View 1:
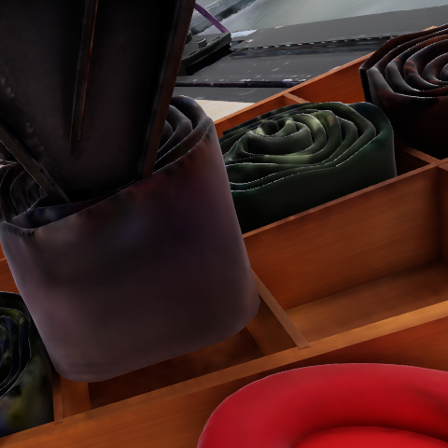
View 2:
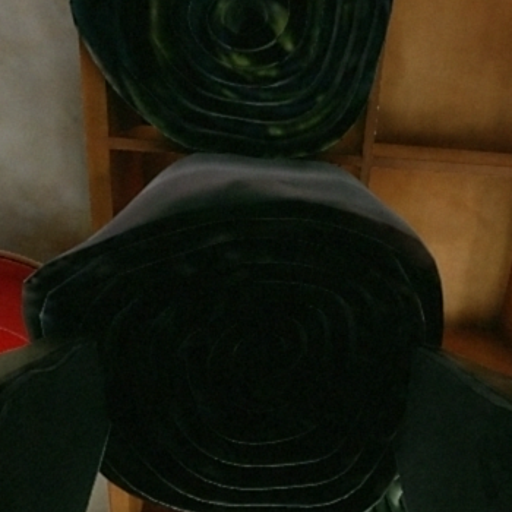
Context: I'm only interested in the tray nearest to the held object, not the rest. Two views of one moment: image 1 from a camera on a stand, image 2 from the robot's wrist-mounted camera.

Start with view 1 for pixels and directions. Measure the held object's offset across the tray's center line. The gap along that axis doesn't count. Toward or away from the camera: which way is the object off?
Away from the camera

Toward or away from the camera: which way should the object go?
Toward the camera

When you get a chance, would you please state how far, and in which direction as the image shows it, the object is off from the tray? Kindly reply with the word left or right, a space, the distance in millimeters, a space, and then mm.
left 1 mm

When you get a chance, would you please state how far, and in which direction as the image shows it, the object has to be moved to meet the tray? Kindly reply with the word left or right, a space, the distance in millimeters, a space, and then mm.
right 1 mm
